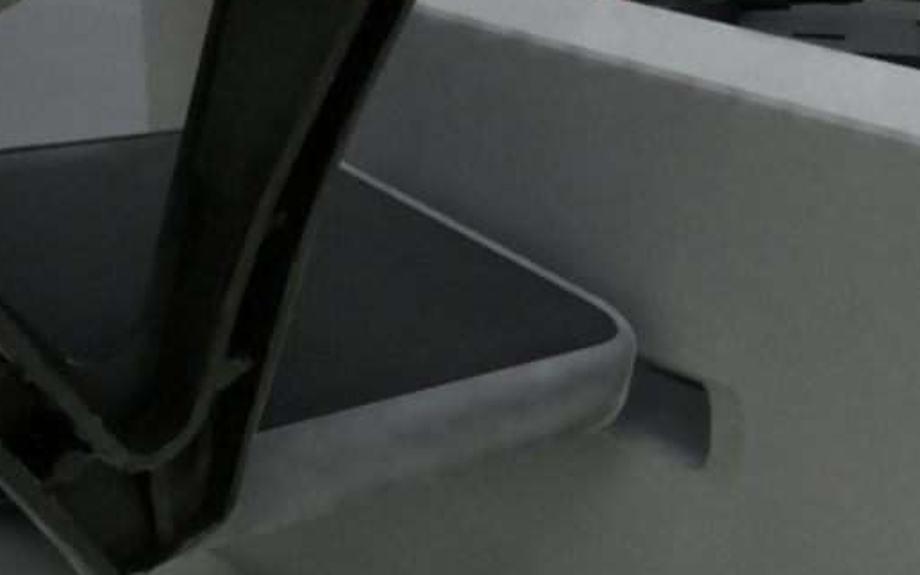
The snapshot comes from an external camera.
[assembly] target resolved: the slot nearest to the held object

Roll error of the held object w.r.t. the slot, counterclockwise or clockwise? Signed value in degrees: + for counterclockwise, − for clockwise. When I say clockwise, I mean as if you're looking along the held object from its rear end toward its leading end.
-7.2
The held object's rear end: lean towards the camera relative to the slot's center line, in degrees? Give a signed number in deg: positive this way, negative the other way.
4.4
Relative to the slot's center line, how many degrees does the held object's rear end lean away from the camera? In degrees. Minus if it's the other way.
-4.4
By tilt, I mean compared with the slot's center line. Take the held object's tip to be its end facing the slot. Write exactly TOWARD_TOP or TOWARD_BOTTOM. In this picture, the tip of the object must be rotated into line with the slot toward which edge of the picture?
TOWARD_TOP
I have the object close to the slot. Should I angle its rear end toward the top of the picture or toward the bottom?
Bottom
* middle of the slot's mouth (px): (479,336)
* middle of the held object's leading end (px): (447,253)
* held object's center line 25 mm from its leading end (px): (292,282)
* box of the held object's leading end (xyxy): [282, 130, 642, 394]
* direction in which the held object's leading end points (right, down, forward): [0.67, -0.12, 0.74]
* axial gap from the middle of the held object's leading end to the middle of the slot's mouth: 1.6 mm
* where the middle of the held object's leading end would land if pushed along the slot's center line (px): (456,250)
